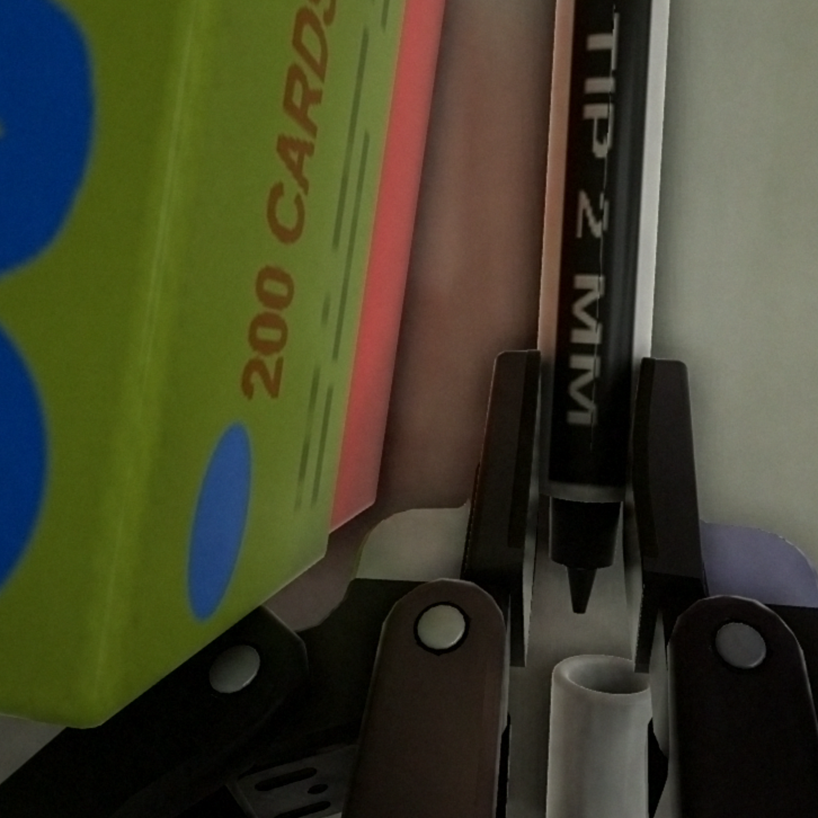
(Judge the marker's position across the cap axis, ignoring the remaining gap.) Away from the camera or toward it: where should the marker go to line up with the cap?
Toward it
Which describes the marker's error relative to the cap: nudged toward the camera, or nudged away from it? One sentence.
It's nudged away from the camera.
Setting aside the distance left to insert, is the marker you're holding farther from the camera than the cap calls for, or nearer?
Farther
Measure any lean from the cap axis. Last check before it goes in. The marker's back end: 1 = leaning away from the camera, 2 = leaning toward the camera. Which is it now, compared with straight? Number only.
2
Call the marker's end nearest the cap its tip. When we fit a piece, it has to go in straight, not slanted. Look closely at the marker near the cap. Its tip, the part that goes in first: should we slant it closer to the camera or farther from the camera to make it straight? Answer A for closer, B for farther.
A
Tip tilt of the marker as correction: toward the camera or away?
As correction, the tip should be tilted 2° toward the camera.
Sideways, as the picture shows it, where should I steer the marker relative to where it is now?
Further right
